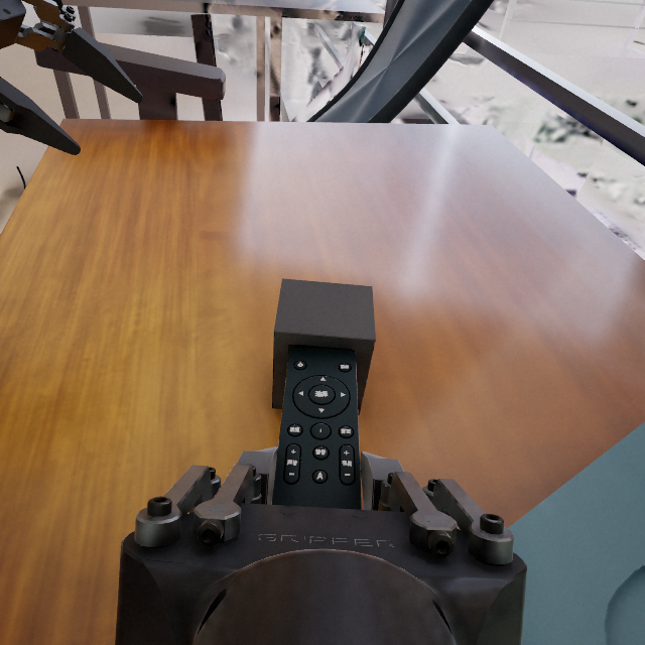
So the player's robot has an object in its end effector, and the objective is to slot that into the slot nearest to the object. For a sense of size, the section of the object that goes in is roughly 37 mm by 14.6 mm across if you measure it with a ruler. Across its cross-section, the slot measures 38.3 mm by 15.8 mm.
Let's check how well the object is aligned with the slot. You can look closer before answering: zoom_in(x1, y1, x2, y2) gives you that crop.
zoom_in(180, 290, 420, 530)
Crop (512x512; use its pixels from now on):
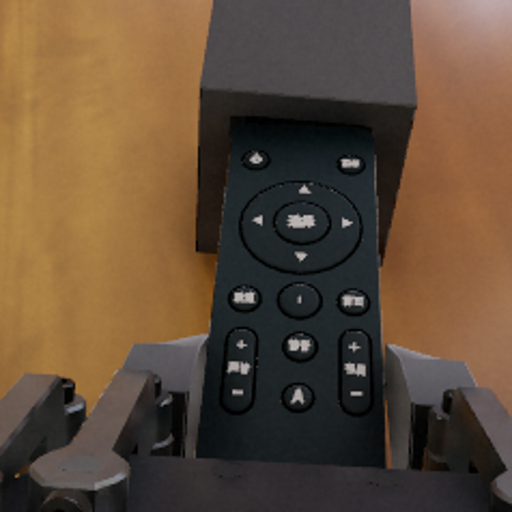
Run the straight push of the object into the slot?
Not yet. Swing the object's tail end 2° away from the camera, pivoting on its leading end. Turn it 3° clockwise, as seen from its tail end. Move the object 0.7 mm left. Then guide it straight in.
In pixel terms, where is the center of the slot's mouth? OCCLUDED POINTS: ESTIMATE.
(300, 141)
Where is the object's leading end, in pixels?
(302, 144)
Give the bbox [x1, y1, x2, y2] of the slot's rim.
[228, 115, 375, 165]
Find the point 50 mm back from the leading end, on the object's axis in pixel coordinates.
(296, 296)
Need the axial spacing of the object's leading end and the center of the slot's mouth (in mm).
1.1 mm
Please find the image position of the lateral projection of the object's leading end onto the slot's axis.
(300, 144)
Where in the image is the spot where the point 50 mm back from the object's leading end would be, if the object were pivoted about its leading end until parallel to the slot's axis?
(295, 301)
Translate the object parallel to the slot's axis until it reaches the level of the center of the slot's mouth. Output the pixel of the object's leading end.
(302, 141)
